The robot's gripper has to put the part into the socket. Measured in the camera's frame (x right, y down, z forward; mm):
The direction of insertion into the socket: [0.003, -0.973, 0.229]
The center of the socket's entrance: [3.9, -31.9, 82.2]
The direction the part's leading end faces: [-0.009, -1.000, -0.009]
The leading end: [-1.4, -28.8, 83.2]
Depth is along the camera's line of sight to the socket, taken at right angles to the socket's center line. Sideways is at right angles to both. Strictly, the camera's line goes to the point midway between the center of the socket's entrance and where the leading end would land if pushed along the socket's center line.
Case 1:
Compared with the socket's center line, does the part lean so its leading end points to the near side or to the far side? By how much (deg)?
14° to the near side
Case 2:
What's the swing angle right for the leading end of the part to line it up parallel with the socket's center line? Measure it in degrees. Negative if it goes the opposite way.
0
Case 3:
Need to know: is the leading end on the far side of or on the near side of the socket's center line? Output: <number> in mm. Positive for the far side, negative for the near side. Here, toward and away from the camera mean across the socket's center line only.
1.6
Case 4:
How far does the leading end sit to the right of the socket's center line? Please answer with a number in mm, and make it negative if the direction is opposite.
-5.3
